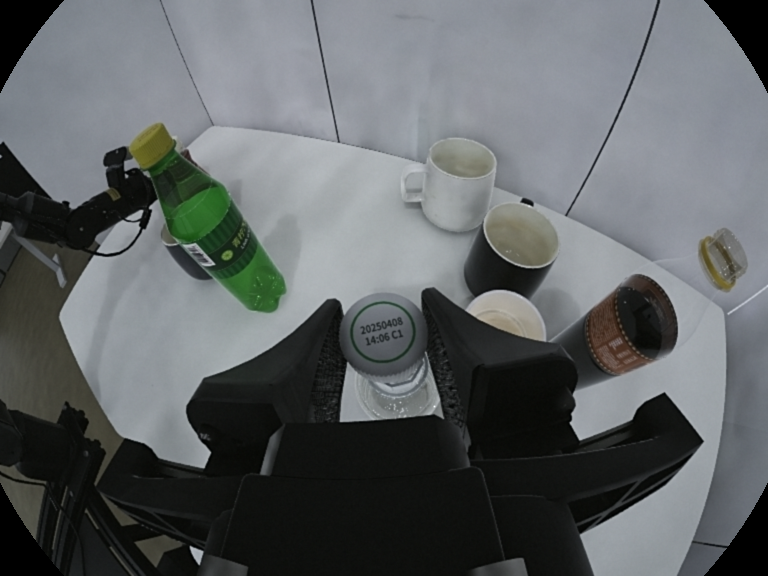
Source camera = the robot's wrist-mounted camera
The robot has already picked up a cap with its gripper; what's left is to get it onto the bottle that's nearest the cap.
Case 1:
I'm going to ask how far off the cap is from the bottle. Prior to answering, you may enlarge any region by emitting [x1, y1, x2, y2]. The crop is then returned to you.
[330, 280, 450, 400]
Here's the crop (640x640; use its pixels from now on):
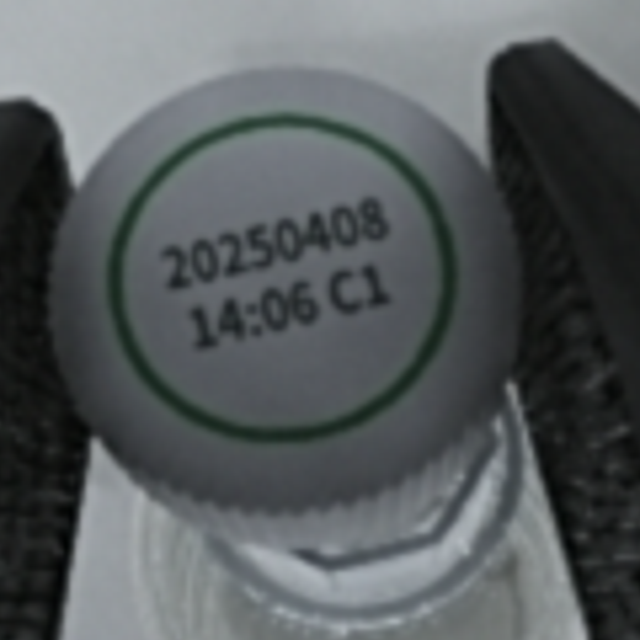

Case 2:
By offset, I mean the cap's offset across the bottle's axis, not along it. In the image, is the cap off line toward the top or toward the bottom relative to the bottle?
Toward the top

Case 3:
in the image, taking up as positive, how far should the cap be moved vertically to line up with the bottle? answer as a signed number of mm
-1 mm
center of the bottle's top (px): [349, 424]
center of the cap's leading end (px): [295, 337]
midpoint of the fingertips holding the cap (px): [284, 177]
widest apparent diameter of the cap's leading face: 434 px
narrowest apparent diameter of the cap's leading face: 410 px
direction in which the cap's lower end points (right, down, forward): [0.07, 0.46, 0.89]
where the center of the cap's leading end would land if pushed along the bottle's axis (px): [311, 411]
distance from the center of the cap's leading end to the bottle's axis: 3 mm
